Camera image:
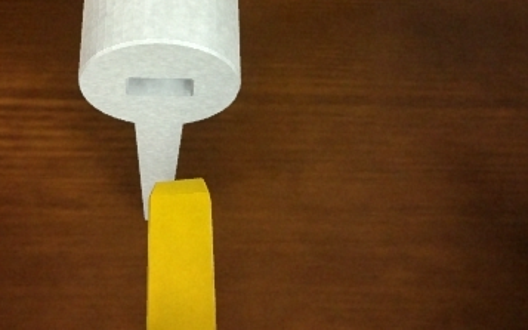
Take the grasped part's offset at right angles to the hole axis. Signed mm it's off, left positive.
-3.0 mm

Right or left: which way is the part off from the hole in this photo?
It's off to the right.

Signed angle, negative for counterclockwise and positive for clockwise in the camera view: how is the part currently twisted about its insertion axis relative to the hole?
-9.2°

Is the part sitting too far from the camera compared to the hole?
No

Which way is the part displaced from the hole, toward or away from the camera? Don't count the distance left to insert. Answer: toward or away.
toward

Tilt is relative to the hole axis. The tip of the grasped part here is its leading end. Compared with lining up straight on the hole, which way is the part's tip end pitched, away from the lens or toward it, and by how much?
Away from the lens, 9.7°
